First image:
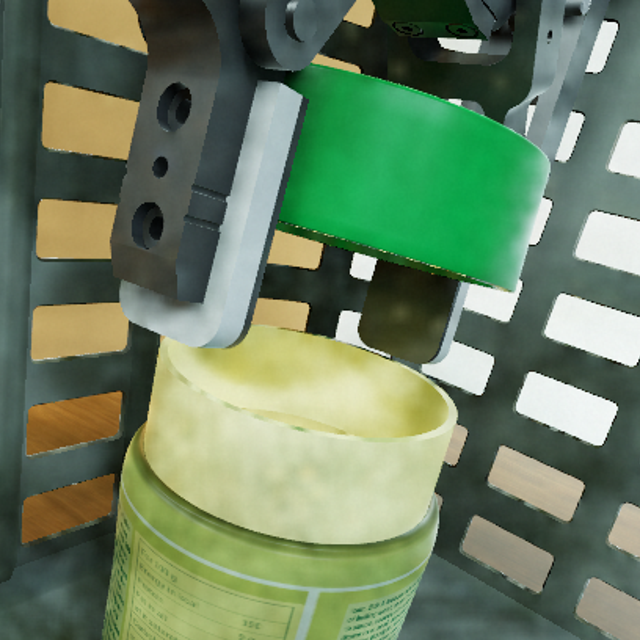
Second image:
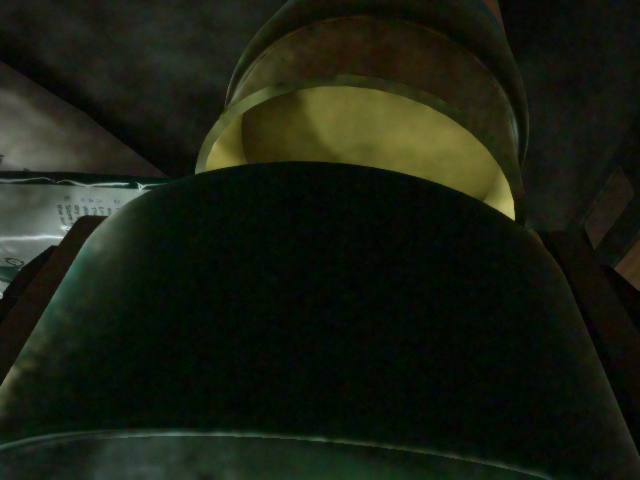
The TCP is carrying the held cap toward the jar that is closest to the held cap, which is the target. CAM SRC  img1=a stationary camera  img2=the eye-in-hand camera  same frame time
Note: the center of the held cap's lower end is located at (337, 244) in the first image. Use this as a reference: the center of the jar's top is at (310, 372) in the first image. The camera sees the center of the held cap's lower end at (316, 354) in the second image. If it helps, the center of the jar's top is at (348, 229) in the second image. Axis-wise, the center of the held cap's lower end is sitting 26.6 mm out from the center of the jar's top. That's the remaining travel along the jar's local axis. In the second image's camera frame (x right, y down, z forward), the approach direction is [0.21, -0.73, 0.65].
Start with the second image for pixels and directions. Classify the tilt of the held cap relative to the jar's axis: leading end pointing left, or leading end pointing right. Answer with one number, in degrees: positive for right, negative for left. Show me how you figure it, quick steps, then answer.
Leading end at (316, 354)
10 mm back along its center line: (311, 423)
If it were straight, that would be at (300, 423)
The difference has a component of 11.0 px right
At about 7.59 px/mm, that's 11.0 / 7.59 = 1.4 mm
Its rear end leans asin(1.4 / 10) = 8° that way, so its leading end points left
Answer: -8

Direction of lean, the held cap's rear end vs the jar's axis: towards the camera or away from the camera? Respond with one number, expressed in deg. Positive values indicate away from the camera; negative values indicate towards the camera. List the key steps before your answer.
Leading end at (316, 354)
10 mm back along its center line: (311, 423)
If it were straight, that would be at (300, 423)
The difference has a component of 1.7 px towards the camera
At about 2.36 px/mm, that's 1.7 / 2.36 = 0.7 mm
Its rear end leans asin(0.7 / 10) = 4° that way, so its leading end points away from the camera
Answer: -4

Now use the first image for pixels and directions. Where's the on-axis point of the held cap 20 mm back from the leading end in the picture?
(367, 139)

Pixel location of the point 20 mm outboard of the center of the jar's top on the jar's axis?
(333, 278)

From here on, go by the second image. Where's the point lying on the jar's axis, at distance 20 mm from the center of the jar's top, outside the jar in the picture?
(327, 318)

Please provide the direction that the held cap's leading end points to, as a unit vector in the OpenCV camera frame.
[0.06, -0.71, 0.70]

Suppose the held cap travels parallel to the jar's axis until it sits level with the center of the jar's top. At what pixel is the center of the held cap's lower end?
(346, 227)

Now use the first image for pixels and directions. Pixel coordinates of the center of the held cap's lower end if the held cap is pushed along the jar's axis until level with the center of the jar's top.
(307, 371)
